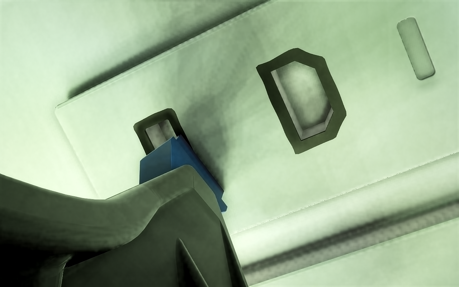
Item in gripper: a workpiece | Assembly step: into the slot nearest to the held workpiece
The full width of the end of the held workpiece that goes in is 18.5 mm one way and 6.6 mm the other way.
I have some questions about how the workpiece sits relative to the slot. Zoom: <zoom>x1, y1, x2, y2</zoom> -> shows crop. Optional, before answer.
<zoom>80, 90, 260, 270</zoom>
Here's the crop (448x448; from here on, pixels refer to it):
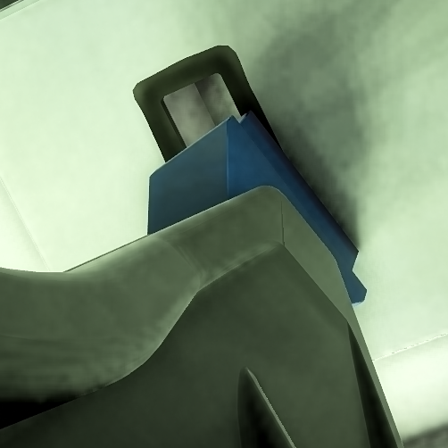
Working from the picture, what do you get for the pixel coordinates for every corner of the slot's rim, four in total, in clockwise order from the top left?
[157, 98], [219, 70], [301, 238], [239, 263]
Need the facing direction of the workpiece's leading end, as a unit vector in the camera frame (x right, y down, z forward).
[0.11, -0.27, 0.96]
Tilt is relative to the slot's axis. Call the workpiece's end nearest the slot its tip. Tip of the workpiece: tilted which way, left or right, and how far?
3.8° to the left
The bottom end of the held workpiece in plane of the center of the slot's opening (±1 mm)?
yes
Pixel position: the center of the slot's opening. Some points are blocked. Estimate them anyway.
[230, 168]
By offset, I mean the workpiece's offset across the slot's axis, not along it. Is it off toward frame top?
No
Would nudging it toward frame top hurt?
No
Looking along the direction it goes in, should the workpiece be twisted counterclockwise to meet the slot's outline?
No.
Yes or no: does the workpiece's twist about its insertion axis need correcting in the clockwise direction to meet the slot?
Yes
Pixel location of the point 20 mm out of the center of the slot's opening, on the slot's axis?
[164, 231]
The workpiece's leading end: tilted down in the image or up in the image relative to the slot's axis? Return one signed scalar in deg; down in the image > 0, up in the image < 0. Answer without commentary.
-1.0
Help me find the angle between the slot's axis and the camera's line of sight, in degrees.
23.5 degrees
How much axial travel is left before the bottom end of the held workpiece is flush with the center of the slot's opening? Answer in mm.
1 mm
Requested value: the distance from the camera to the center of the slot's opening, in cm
12.8 cm
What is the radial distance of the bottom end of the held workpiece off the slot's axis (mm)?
6 mm
